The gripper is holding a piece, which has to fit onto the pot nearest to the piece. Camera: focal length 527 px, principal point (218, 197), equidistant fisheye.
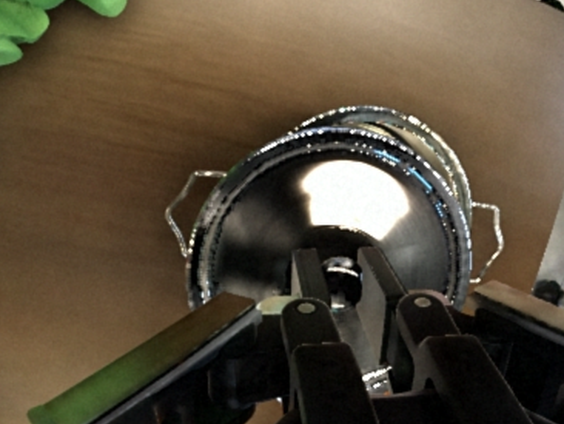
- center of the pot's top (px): (360, 237)
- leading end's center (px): (332, 274)
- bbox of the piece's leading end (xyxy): [205, 145, 452, 388]
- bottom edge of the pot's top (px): (348, 351)
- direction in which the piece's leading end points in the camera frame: [0.05, -0.13, 0.99]
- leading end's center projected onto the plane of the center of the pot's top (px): (314, 249)
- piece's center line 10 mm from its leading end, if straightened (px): (341, 287)
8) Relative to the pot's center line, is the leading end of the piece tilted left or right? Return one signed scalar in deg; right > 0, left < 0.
+7.3
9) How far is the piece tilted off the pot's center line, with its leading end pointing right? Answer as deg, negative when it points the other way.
+7.3
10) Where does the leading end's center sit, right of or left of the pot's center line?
left
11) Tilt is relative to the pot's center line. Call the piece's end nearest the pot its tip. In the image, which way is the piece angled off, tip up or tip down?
Tip down
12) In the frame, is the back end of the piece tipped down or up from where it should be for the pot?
up
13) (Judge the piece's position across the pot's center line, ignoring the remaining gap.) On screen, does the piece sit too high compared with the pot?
No
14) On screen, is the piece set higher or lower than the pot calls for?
lower
